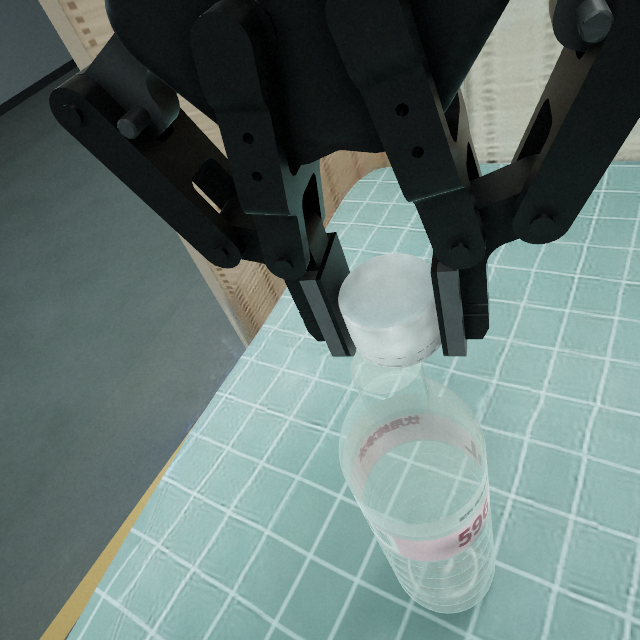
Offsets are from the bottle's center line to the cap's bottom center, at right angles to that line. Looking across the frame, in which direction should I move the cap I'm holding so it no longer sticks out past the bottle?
To the left.
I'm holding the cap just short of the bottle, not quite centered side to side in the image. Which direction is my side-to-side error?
Rightward.
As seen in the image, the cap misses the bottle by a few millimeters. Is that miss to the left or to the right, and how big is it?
To the right, 7.7 mm
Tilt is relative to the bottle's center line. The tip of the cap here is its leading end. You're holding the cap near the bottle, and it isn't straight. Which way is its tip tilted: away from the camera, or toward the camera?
away
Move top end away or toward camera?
away
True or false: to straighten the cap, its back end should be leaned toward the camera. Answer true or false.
false
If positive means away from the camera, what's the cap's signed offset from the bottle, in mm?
-2.3 mm
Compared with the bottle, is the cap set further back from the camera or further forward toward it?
Further forward
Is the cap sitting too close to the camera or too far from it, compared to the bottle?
Too close
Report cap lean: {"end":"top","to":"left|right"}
{"end":"top","to":"left"}
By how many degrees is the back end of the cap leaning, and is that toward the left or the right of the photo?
2.1°, toward the left.
